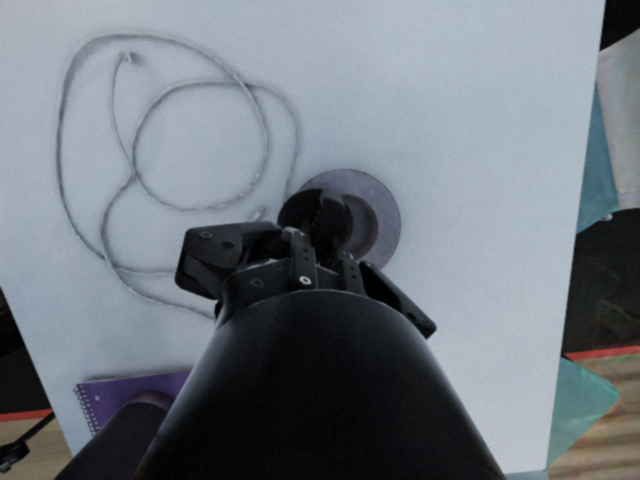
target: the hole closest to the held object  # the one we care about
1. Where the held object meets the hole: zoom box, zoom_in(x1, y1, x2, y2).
zoom_in(190, 120, 430, 360)
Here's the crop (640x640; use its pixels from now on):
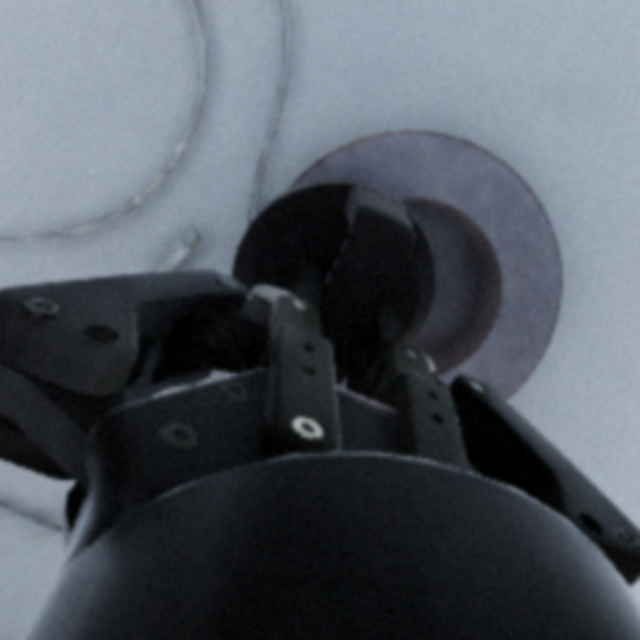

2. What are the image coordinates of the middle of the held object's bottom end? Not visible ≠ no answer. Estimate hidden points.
[333, 276]

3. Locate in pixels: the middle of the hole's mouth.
[408, 292]

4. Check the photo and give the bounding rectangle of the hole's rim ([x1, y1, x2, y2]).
[314, 197, 501, 381]

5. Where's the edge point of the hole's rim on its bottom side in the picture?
[406, 383]

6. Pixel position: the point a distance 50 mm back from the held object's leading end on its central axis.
[334, 325]

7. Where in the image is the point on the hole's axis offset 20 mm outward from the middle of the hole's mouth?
[415, 300]

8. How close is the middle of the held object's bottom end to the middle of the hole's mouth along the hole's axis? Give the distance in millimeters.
Unclear when looking along the axis: probably 0 to 24 mm. A look from the side would settle it.

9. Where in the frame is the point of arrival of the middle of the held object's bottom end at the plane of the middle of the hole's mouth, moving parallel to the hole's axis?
[334, 274]

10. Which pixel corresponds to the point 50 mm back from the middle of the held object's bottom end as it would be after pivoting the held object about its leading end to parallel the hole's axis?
[333, 294]

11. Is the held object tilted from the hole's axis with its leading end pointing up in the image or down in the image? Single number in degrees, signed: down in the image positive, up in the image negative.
-11

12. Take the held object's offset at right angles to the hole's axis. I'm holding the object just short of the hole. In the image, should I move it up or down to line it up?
down

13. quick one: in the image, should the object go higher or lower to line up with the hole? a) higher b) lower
b

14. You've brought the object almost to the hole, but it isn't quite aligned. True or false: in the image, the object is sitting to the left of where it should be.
True

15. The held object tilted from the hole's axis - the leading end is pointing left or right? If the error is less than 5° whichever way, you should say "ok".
ok
